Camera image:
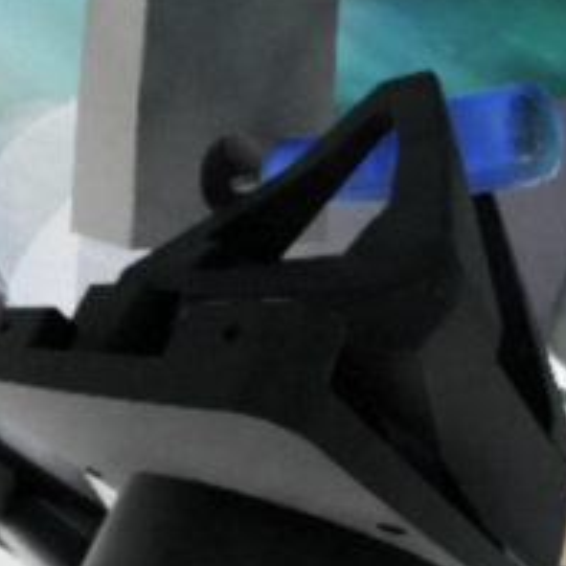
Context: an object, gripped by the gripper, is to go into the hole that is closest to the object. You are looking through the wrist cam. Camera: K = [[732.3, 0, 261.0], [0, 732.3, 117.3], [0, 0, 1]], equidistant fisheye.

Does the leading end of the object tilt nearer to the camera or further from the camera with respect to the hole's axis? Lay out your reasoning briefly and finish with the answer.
If it were straight, the object would be seen about 37° from end-on
It's seen about 48° from end-on
Its tail end leans 48 - 37 = 11° further from the camera, so its leading end points nearer to the camera
Answer: Nearer

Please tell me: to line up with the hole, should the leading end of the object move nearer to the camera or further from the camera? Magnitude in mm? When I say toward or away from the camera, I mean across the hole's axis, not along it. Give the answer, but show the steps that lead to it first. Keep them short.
Leading end at (235, 184), hole at (236, 177)
Gap along the axis ≈ 2.5 mm
Pushed straight in, it lands at (230, 184)
Its miss has a component of 5.5 px nearer to the camera
Scale that way ≈ 2.93 px/mm
Offset = 5.5 / 2.93 = 1.9 mm
Answer: Further, 1.9 mm
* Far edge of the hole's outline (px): (270, 180)
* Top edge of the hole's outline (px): (240, 133)
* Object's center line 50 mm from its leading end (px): (396, 157)
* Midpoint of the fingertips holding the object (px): (431, 115)
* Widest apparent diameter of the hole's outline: 88 px
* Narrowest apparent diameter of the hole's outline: 70 px
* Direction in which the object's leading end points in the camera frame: [-0.76, 0.18, 0.63]
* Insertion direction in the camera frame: [-0.63, 0.01, 0.78]
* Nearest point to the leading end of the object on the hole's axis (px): (242, 177)
